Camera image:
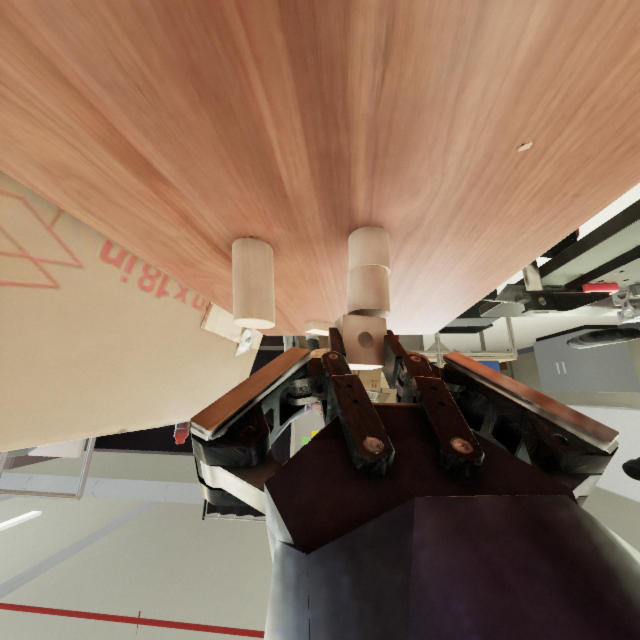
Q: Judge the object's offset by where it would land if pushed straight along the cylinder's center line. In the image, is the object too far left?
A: Yes
